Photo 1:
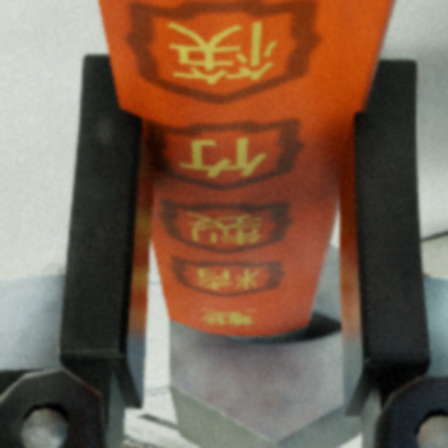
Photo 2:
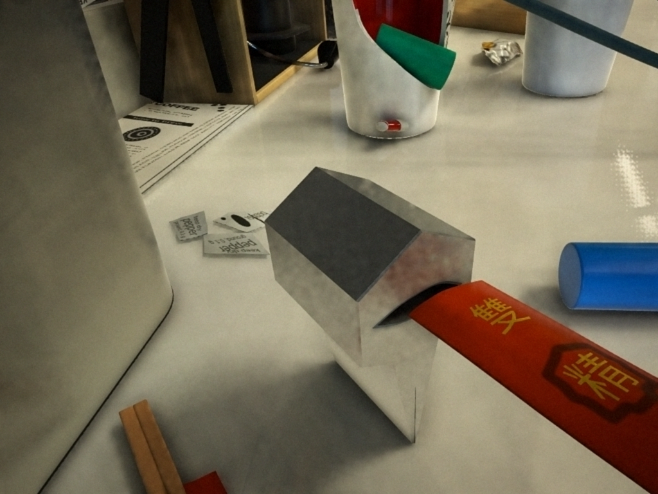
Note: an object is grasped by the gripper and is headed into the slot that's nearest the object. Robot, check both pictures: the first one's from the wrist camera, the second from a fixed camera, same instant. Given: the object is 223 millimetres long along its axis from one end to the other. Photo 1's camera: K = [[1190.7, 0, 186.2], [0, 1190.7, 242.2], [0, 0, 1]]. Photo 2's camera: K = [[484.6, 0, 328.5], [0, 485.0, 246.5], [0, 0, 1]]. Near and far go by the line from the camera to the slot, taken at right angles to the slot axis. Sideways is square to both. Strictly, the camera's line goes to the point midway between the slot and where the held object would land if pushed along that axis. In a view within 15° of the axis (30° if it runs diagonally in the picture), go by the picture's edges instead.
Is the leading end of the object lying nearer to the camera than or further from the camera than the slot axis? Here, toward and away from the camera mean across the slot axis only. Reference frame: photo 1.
nearer
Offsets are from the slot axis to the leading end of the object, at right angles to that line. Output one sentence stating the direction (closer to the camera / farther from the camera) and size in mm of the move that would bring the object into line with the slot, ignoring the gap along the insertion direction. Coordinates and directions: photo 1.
Move it 0.9 mm farther from the camera.
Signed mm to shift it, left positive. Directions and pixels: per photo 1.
-6.9 mm
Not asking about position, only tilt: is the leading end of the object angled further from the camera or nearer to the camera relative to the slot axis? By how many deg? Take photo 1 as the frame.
further, 4°
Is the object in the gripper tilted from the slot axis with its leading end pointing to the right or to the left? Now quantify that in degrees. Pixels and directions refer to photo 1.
left, 1°
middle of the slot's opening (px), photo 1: (274,324)
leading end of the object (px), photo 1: (238,323)
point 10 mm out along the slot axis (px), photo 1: (275,308)
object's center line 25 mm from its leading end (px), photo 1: (239,290)
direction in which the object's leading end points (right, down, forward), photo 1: [0.04, 0.29, 0.96]
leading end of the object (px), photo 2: (444,295)
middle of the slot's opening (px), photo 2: (419,303)
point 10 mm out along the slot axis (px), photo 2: (446,323)
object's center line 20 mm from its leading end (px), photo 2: (504,333)
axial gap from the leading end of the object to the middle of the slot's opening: 2.3 mm
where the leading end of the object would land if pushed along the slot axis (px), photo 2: (438,291)
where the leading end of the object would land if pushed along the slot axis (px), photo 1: (238,327)
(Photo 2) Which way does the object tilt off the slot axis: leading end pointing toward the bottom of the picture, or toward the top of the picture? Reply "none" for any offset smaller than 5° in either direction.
none
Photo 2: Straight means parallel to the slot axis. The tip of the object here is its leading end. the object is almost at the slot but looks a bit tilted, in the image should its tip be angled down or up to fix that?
its tip should be angled up.
